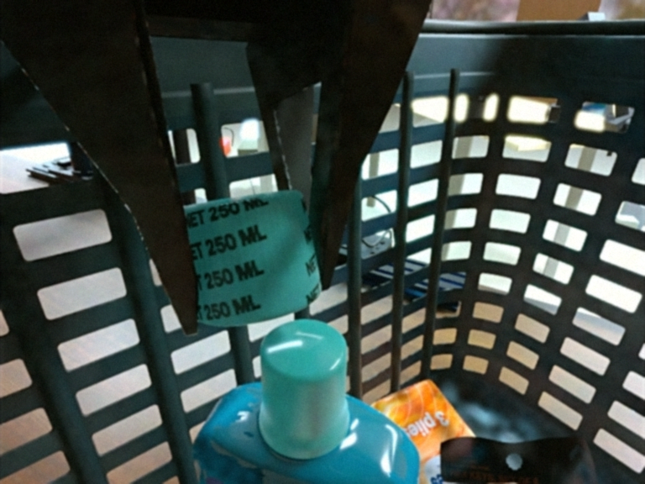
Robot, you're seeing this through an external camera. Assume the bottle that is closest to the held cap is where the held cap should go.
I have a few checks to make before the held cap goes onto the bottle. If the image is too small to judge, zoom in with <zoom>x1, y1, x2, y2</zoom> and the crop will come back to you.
<zoom>140, 140, 430, 430</zoom>
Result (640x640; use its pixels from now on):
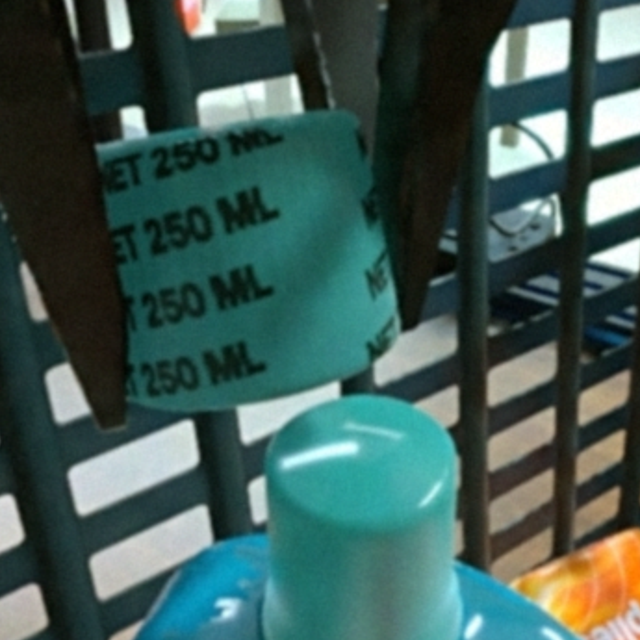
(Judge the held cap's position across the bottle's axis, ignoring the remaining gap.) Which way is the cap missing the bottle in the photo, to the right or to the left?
It's missing it to the left.
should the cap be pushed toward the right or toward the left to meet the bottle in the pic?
toward the right
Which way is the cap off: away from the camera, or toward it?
away
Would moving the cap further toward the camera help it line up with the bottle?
Yes
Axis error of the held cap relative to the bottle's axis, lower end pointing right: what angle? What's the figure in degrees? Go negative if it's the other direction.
7
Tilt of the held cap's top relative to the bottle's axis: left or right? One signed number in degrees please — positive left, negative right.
7
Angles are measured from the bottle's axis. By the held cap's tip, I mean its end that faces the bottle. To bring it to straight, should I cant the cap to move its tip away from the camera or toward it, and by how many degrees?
Tip away from the camera, 19°
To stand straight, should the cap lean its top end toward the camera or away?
toward
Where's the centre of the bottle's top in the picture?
[360, 451]
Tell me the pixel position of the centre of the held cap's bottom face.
[264, 362]
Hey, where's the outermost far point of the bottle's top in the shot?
[354, 390]
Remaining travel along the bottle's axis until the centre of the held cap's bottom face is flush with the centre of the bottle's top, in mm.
13 mm
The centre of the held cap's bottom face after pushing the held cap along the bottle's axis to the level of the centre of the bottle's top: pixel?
[270, 446]
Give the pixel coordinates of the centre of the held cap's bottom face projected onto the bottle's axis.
[359, 366]
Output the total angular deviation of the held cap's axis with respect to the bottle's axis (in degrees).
20°
